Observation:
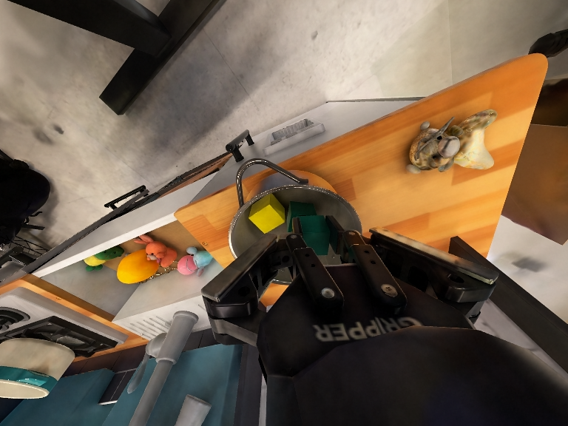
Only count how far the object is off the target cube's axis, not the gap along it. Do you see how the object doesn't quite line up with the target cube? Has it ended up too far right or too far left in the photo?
It's ended up too far right.
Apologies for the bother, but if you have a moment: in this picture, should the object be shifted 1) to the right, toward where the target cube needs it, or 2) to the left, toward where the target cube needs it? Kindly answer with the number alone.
2
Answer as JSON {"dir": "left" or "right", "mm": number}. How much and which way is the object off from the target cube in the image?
{"dir": "right", "mm": 7.3}
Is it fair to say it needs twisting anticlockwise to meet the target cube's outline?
No
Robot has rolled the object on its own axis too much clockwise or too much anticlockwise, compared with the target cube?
anticlockwise
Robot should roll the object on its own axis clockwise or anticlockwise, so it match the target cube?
clockwise
